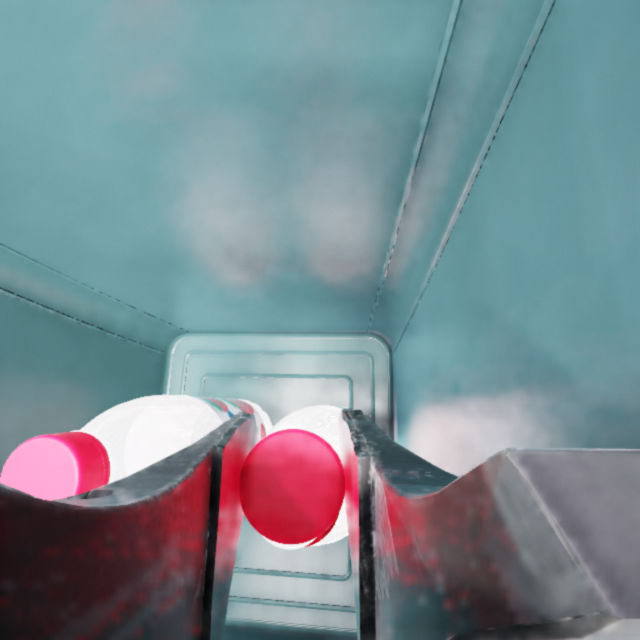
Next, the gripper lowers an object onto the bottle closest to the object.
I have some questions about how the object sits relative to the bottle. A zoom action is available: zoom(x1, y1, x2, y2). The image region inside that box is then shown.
zoom(200, 370, 410, 580)
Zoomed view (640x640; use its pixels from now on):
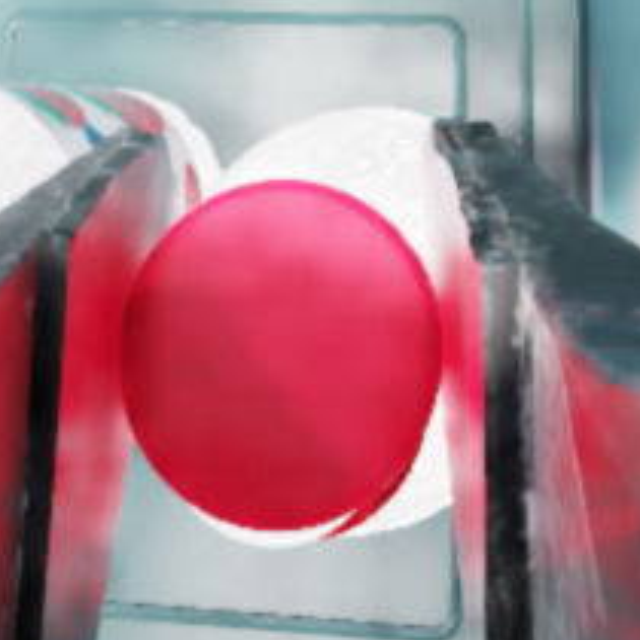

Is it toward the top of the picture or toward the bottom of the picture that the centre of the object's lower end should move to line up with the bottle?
Down

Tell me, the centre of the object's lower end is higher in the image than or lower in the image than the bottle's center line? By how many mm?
8.7 mm higher

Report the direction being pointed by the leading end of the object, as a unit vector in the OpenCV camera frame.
[0.03, 0.31, 0.95]

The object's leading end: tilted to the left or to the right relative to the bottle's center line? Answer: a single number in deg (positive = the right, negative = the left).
-5

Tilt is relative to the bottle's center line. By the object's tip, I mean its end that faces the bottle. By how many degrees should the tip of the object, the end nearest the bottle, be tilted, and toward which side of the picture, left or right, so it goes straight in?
5° to the right

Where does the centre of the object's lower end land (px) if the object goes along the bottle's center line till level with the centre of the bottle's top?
(296, 333)

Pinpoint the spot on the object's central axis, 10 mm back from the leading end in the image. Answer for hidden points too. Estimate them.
(281, 346)

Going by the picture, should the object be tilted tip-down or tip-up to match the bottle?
tip-up

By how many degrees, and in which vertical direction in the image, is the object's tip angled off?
6° down

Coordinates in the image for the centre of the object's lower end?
(290, 338)

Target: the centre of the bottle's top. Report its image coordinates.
(272, 420)

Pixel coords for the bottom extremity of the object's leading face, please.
(287, 509)

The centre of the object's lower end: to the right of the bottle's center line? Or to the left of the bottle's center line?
Right

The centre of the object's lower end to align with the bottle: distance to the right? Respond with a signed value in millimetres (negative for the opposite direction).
-2.5

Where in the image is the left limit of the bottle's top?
(157, 416)

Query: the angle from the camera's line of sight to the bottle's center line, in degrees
17

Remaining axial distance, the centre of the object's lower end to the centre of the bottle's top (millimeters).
3.2 mm
